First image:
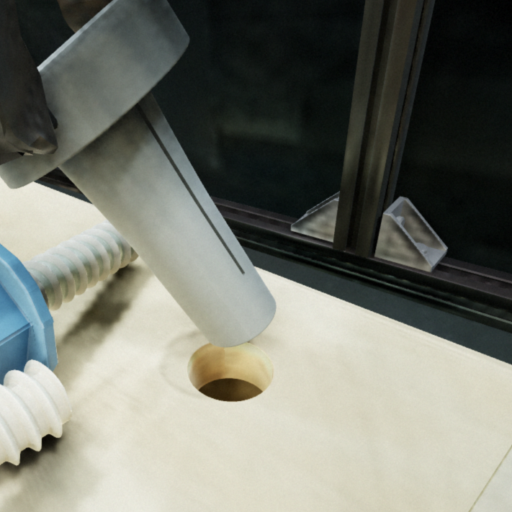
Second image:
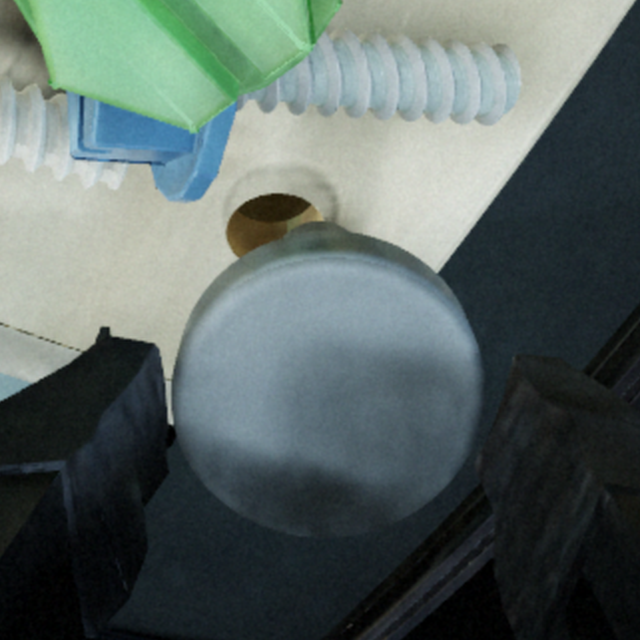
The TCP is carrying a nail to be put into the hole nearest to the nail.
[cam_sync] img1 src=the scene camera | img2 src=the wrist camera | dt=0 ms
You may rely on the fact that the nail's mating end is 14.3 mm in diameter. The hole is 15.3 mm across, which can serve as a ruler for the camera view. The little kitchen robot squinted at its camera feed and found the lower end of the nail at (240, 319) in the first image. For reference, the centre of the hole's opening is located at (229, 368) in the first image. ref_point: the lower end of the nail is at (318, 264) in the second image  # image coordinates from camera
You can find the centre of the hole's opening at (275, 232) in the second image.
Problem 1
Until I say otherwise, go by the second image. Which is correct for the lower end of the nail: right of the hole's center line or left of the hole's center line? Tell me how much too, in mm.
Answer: Right, 6 mm
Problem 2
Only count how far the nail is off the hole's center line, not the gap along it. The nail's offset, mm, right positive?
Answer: 6 mm
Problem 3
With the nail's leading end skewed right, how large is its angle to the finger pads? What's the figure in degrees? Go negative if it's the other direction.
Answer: -1
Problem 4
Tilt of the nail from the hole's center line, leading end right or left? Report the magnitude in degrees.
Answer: Right, 1°
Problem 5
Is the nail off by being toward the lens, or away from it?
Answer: Away from the lens, 1 mm.
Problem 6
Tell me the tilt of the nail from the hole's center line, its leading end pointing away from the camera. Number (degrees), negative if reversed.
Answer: +27
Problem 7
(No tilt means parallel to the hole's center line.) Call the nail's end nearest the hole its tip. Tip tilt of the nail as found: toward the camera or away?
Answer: As found, the tip is tilted 27° away from the camera.
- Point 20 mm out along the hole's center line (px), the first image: (226, 285)
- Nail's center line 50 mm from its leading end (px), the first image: (72, 87)
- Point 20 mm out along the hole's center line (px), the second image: (281, 322)
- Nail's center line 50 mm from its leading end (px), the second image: (327, 389)
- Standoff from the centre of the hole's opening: 7 mm
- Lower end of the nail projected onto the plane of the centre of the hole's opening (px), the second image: (315, 235)
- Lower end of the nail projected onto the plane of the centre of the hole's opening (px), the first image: (240, 345)
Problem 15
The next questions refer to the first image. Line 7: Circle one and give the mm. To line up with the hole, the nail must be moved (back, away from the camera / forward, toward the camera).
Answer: Forward, toward the camera, 6 mm
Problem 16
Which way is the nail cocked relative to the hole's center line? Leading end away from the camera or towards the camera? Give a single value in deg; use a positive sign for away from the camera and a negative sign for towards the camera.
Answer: -2
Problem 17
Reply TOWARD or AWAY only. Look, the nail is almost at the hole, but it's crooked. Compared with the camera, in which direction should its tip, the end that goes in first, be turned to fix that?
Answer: AWAY
